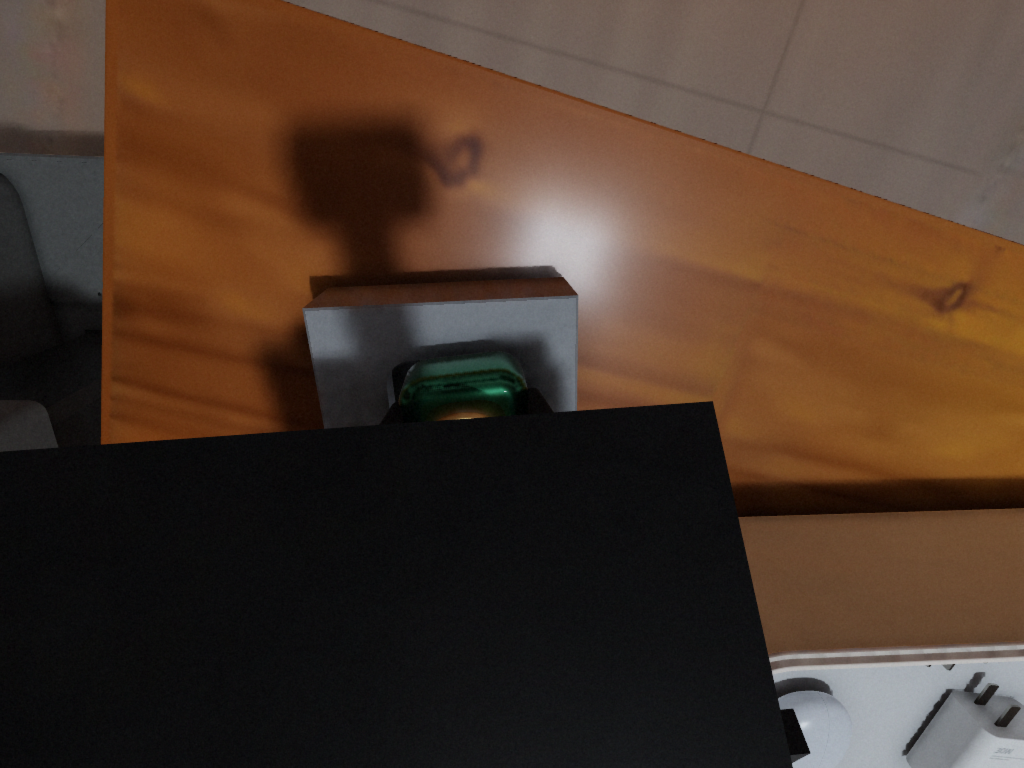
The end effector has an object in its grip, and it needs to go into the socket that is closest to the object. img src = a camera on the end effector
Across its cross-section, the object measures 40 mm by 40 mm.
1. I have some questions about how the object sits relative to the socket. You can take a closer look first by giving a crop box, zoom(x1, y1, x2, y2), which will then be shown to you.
zoom(310, 220, 590, 500)
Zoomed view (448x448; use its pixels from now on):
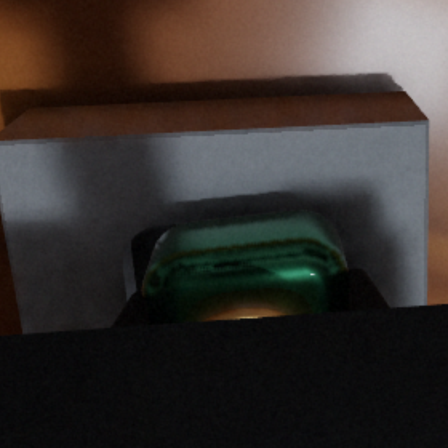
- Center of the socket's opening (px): [223, 310]
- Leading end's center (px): [254, 298]
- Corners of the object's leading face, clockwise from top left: [149, 224], [334, 203], [350, 366], [179, 386]
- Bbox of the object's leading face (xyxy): [149, 203, 350, 386]
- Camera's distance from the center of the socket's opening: 19.2 cm
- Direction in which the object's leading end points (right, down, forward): [-0.07, -0.37, 0.93]
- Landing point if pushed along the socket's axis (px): [254, 294]
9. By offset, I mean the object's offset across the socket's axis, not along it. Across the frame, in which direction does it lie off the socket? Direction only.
right
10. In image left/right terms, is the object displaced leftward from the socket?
No
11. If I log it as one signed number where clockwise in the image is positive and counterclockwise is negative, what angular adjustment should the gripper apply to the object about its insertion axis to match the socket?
4°
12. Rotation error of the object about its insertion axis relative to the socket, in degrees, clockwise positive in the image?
-4
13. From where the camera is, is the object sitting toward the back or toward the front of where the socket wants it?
front
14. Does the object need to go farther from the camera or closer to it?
Farther from the camera, by 4.5 mm.
